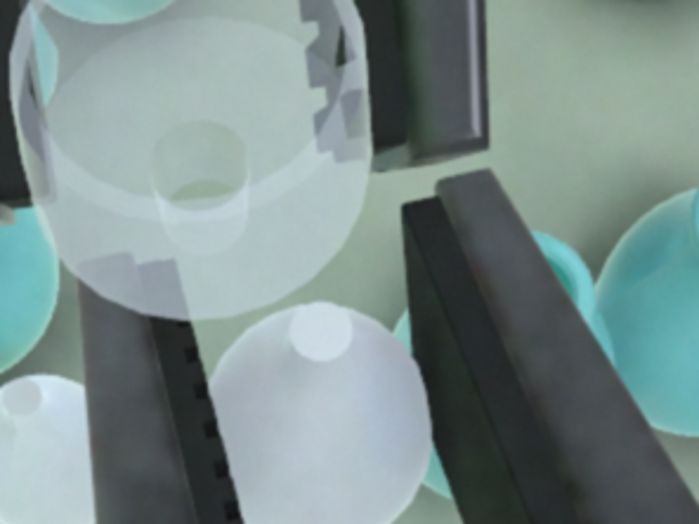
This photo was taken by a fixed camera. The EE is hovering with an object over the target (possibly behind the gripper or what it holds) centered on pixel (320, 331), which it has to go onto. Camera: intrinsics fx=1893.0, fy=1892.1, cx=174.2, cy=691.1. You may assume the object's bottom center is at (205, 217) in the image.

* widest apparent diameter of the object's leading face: 87 px
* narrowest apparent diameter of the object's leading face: 78 px
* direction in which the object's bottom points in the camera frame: [0.07, 0.26, 0.96]
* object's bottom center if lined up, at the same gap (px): (326, 205)
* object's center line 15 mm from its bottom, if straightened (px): (193, 98)
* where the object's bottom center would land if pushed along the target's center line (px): (217, 340)
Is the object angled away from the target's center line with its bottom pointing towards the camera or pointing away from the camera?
towards
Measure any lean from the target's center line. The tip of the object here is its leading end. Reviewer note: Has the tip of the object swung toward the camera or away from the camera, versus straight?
The tip has swung 5° toward the camera.
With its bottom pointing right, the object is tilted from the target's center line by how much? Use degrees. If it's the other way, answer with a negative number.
1
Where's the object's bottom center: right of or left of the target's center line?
left
